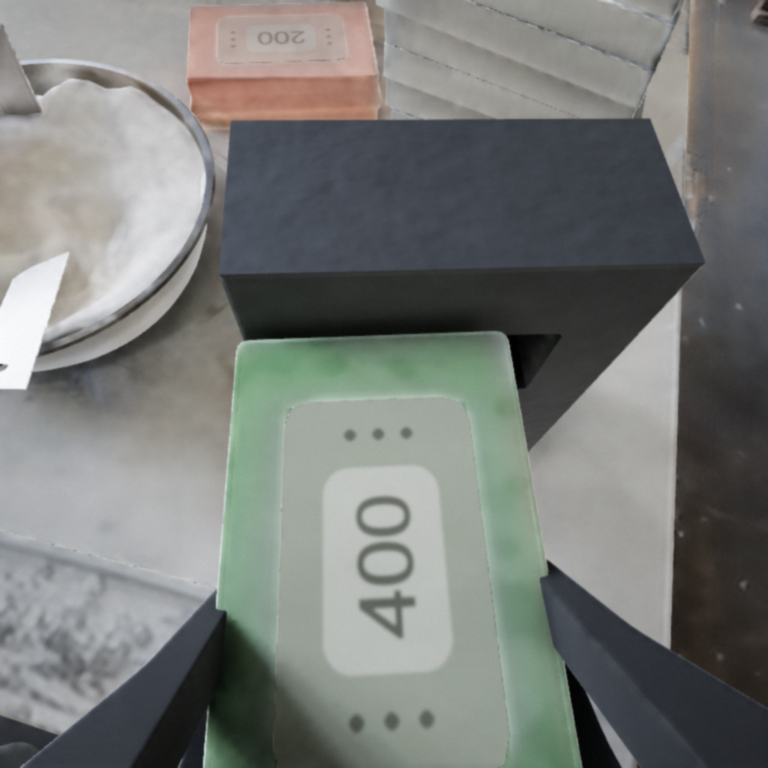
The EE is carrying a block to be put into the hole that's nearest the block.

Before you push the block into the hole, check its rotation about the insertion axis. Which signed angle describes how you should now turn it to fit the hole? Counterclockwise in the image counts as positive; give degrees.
-2.0°
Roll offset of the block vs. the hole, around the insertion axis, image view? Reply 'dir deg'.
ccw 2.0
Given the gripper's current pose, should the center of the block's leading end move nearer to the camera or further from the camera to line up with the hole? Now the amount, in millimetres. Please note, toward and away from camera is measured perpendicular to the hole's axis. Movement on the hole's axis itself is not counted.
Further, 13.0 mm
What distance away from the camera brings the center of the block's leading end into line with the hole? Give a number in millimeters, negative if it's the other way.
13.0
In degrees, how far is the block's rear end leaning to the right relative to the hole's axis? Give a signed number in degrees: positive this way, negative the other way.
-0.8
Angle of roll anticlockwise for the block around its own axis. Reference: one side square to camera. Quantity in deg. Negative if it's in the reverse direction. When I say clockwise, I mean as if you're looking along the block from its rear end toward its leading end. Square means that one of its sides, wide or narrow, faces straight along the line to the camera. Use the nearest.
-0.8
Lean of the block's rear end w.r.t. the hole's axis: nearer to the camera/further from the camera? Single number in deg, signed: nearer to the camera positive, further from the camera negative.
1.2
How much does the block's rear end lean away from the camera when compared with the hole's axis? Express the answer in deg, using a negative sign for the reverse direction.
-1.2
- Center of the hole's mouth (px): (431, 367)
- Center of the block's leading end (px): (373, 365)
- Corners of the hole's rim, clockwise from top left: (311, 341), (564, 333), (526, 388), (319, 396)
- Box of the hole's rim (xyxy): [311, 333, 564, 396]
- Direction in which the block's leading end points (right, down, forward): [-0.05, -0.90, 0.44]
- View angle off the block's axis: 62.1°
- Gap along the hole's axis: 4.4 mm
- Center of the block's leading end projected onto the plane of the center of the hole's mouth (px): (372, 349)
